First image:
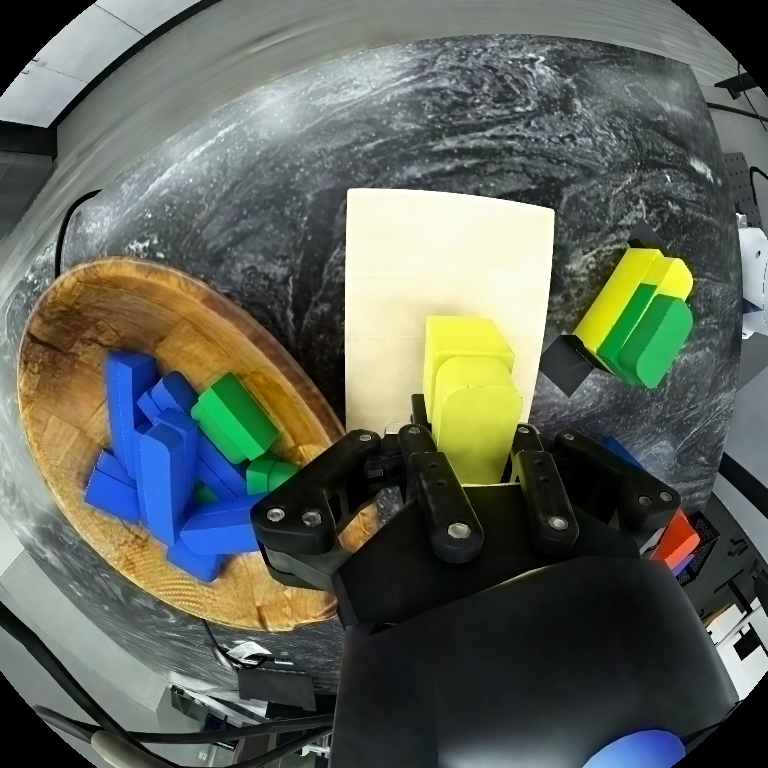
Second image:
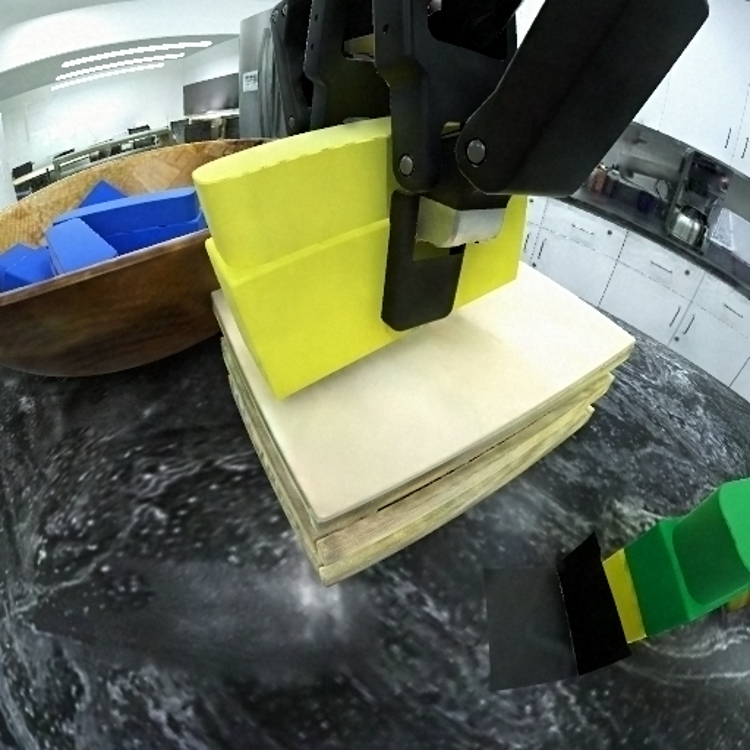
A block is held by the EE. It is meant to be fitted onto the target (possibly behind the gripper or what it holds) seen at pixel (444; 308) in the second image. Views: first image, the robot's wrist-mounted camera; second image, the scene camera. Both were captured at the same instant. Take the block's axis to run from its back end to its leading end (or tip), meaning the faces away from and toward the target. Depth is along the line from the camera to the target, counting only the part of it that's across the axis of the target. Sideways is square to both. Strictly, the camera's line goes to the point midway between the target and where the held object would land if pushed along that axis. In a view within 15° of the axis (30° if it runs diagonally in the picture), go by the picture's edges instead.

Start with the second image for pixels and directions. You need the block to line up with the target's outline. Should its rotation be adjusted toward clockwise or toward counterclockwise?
It should be adjusted toward clockwise.

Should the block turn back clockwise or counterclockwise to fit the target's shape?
clockwise

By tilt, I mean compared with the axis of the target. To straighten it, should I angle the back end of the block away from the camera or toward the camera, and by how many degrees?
Away from the camera, 7 degrees

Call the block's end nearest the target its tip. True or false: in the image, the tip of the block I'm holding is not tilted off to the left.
True

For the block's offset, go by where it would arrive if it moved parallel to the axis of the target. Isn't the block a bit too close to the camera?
Yes

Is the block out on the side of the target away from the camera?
No

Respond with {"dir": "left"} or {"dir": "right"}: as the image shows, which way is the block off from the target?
{"dir": "left"}

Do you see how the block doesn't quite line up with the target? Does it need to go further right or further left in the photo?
It needs to go further right.
